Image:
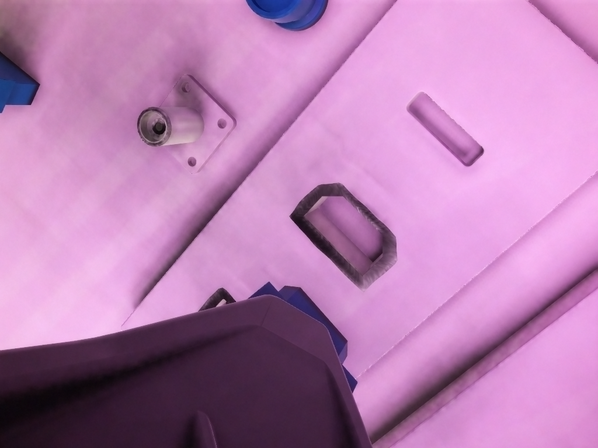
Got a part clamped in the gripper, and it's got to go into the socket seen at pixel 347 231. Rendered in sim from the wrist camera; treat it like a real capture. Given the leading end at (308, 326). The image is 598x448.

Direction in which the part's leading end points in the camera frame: [0.33, -0.21, 0.92]
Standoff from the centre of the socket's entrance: 23.4 mm
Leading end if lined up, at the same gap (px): (314, 259)
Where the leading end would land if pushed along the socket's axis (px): (341, 287)
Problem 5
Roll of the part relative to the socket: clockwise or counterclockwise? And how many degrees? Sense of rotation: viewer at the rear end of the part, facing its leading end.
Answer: Clockwise, 4°
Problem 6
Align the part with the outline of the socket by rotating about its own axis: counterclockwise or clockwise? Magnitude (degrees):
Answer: Counterclockwise, 4°
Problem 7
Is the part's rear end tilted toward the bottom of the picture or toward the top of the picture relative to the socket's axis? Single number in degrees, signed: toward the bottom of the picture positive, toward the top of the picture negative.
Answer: 1
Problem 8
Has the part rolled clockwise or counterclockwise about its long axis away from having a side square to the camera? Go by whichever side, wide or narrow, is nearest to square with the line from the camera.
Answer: Clockwise
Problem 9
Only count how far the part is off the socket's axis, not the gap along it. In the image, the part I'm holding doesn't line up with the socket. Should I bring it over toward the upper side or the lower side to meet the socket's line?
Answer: upper
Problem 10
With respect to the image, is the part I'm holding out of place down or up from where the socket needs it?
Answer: down
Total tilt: 1°
